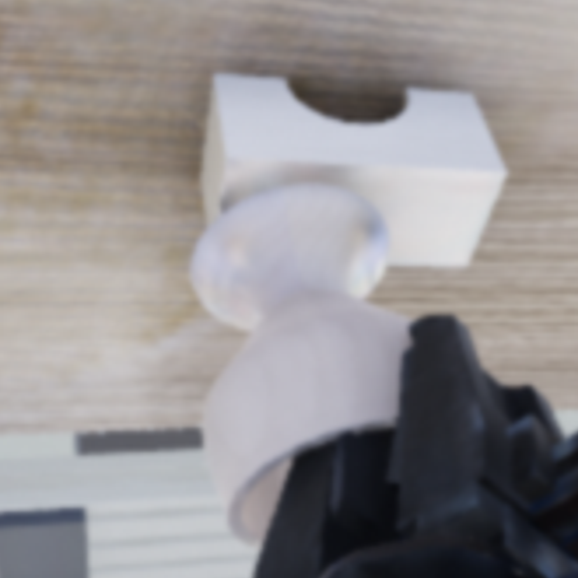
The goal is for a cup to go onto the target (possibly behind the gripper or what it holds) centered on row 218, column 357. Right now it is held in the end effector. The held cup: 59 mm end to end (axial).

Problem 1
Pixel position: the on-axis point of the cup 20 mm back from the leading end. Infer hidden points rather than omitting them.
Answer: (310, 325)
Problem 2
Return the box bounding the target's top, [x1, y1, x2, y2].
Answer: [209, 156, 509, 269]
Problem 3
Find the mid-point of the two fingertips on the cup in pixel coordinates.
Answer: (430, 387)
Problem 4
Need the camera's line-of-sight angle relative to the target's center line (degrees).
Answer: 44.8
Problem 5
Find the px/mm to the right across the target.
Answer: 4.6
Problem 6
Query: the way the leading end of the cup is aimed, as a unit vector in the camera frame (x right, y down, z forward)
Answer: [-0.25, -0.75, 0.61]
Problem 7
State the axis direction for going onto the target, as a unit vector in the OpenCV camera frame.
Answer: [-0.17, -0.73, 0.66]
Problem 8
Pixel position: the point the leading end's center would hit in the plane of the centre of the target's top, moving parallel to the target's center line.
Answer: (287, 241)
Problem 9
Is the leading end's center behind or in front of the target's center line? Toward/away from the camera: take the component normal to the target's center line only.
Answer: Behind
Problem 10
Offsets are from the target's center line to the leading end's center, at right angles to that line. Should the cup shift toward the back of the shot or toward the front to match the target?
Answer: Toward the front
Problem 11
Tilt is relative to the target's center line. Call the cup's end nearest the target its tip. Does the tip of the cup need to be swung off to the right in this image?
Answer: Yes.
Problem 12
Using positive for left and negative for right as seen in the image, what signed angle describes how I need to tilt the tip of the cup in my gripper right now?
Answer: -4.0°
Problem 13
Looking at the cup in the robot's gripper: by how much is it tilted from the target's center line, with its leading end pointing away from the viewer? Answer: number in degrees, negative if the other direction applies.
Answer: -3.4
